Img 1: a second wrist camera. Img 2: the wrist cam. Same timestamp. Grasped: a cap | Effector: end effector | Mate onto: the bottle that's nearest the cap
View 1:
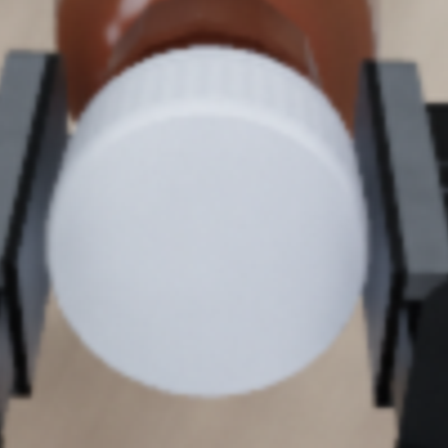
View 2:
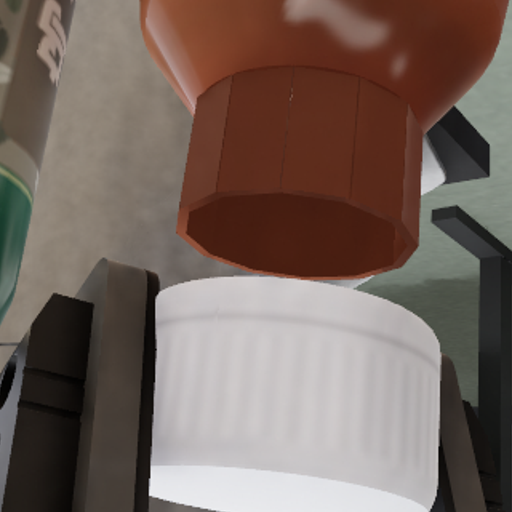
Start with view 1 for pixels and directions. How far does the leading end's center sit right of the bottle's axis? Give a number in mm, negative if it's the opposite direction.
0.6
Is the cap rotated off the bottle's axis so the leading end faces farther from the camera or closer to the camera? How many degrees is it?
1 deg closer
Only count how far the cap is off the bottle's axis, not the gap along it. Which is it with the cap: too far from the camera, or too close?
Too far from the camera, 1.6 mm.
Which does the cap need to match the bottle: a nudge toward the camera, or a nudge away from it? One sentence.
It needs a nudge toward the camera.
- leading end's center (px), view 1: (210, 180)
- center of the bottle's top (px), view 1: (209, 131)
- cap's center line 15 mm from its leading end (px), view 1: (208, 235)
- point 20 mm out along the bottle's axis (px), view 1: (205, 192)
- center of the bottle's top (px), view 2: (294, 239)
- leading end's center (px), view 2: (287, 328)
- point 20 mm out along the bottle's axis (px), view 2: (279, 385)
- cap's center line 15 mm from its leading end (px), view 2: (275, 447)
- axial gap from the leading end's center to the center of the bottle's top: 13.0 mm
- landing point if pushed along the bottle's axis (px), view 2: (297, 235)
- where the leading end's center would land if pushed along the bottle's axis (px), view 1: (213, 142)
